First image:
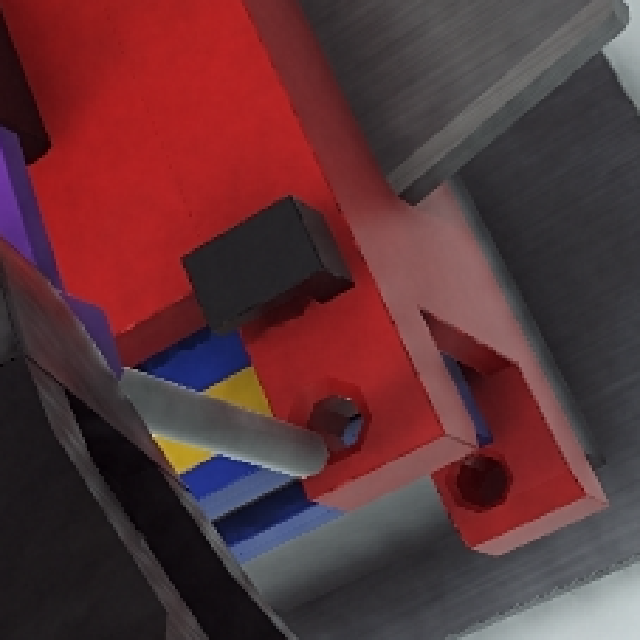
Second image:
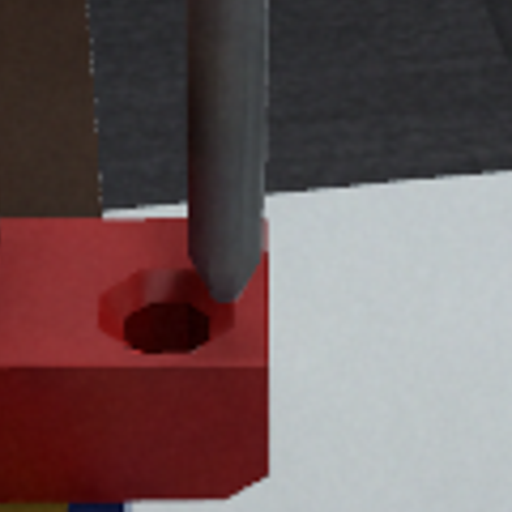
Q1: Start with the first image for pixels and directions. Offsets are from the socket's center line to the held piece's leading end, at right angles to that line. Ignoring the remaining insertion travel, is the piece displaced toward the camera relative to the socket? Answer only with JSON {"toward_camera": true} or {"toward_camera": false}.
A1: {"toward_camera": true}
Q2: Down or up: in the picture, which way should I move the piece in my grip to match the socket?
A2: up
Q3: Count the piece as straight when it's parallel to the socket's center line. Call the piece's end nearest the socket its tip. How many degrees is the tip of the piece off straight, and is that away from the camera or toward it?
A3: 2°, away from the camera
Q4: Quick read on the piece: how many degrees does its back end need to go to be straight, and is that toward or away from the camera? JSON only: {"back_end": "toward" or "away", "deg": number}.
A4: {"back_end": "away", "deg": 2}
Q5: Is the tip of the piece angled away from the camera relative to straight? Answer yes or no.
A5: yes
